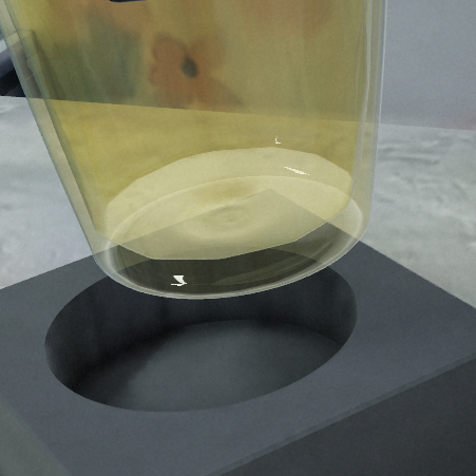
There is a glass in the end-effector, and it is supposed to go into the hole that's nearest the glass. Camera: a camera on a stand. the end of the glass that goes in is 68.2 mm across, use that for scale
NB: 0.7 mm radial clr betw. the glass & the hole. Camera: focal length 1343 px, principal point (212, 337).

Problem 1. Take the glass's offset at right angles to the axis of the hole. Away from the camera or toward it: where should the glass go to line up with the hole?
Toward it
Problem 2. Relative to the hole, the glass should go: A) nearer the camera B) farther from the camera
A
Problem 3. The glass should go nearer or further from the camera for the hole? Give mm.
Nearer, 8.6 mm.
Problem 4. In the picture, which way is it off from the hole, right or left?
right
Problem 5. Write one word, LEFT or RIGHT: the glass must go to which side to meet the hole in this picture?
LEFT
